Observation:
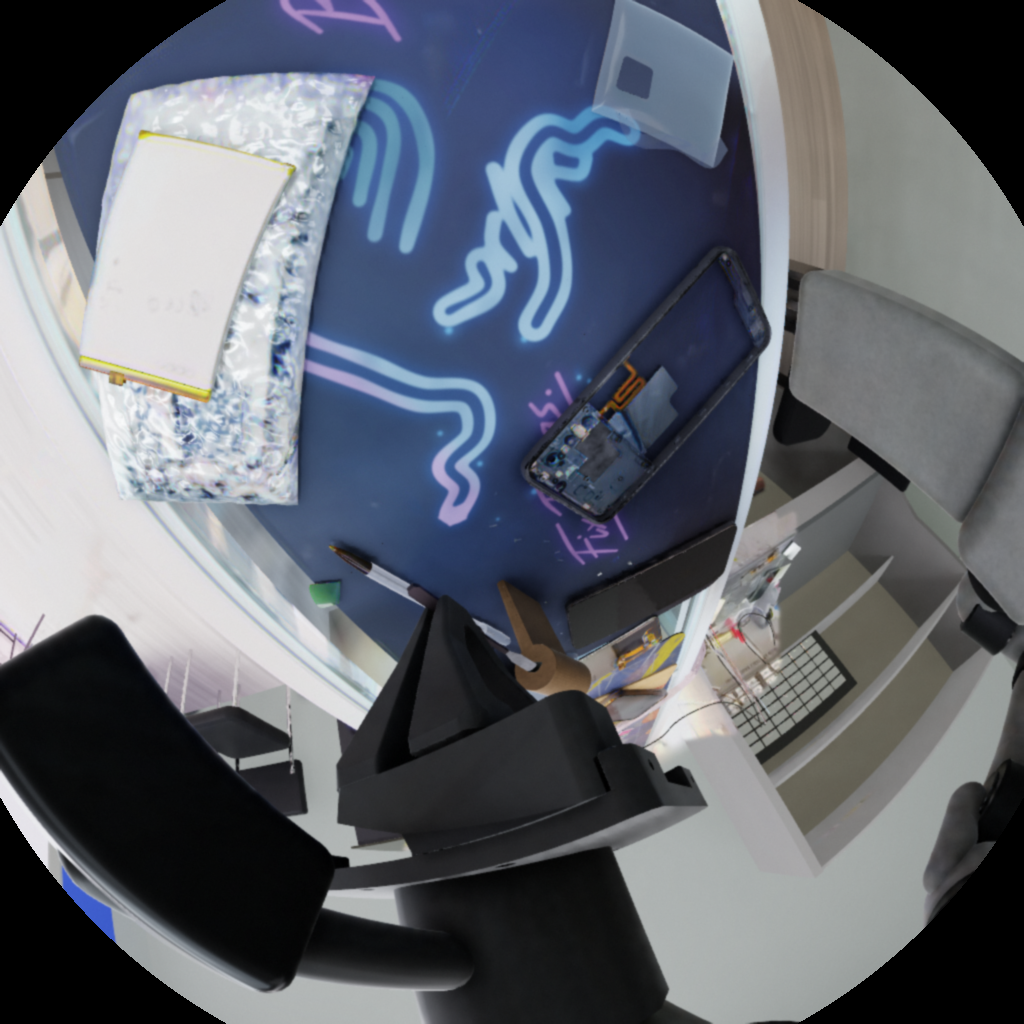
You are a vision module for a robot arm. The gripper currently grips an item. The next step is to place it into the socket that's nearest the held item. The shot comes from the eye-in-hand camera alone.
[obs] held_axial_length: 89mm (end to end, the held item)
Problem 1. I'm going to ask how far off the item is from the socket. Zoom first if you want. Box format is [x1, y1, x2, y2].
[490, 610, 590, 710]
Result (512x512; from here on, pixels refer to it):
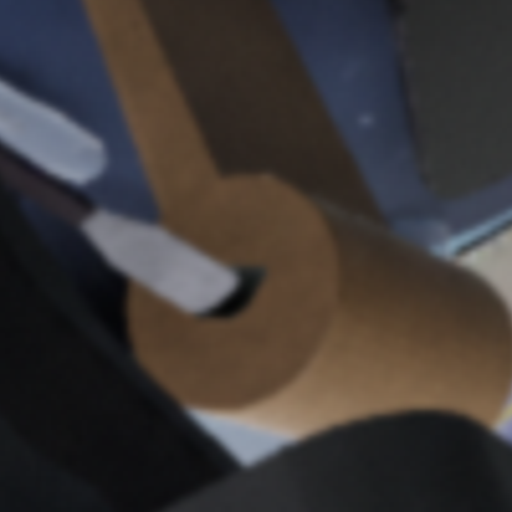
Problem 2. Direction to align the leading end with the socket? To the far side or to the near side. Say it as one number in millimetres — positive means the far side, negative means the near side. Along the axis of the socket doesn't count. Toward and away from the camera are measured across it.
+5.6
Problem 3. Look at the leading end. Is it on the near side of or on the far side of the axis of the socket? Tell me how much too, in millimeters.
Near side, 5.6 mm
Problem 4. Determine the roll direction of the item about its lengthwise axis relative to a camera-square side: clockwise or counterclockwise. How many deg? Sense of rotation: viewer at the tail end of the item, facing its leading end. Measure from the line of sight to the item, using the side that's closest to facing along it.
Clockwise, 25 deg
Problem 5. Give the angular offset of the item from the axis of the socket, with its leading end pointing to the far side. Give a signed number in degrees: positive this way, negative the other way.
-1
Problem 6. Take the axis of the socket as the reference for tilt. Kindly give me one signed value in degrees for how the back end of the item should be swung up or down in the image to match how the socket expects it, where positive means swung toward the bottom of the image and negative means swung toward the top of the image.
+6°
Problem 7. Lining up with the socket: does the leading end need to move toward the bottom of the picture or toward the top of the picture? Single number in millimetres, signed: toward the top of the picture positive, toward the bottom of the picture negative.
+0.9
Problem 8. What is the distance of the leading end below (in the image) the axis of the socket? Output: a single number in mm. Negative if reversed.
+0.9
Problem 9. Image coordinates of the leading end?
(221, 298)
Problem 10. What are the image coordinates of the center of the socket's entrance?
(230, 292)
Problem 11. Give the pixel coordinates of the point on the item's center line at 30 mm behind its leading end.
(55, 195)
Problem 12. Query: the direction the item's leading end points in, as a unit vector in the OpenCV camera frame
[0.53, 0.59, 0.61]
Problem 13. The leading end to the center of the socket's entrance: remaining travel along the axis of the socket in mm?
9.5 mm
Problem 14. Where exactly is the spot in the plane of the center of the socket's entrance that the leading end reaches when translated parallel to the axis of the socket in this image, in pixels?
(269, 316)
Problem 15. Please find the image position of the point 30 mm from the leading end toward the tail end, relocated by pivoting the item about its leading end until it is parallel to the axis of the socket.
(46, 229)
